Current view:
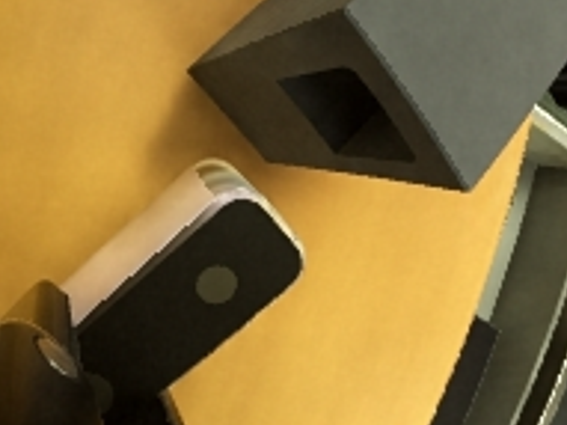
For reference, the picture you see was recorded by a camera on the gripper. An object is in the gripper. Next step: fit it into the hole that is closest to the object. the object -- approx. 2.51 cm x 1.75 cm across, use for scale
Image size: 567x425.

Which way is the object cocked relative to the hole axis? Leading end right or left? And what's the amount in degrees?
Right, 4°

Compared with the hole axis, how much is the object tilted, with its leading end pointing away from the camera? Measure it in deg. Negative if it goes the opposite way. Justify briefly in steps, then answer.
If it were straight, the object would be seen about 78° from end-on
It's seen about 89° from end-on
Its tail end leans 89 - 78 = 11° away from the camera, so its leading end points toward the camera
Answer: -11
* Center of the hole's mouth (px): (342, 117)
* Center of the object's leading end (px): (263, 199)
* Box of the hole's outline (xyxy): [275, 64, 421, 163]
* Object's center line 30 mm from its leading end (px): (122, 323)
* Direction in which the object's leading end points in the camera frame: [0.73, -0.65, -0.18]

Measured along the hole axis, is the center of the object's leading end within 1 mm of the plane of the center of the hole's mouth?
No
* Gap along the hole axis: 20.2 mm
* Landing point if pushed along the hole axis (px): (346, 113)
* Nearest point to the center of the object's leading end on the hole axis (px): (261, 201)
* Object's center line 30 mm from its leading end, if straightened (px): (126, 339)
